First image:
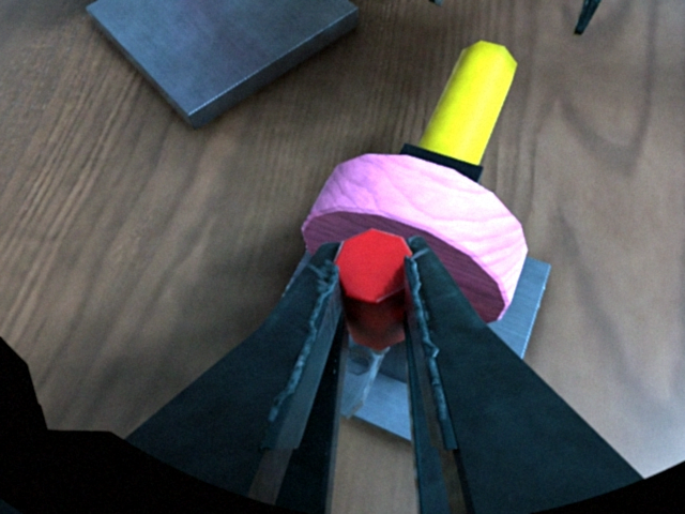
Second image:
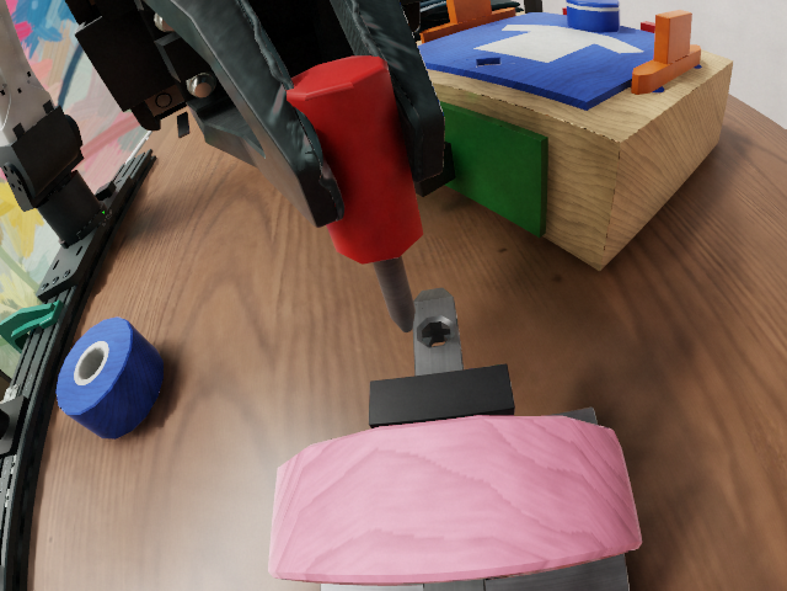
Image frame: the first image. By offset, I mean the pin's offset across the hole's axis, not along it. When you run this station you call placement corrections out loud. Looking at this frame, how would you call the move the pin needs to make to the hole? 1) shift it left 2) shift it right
1
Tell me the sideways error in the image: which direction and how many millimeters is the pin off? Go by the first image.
Right, 6 mm
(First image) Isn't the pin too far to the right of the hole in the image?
Yes
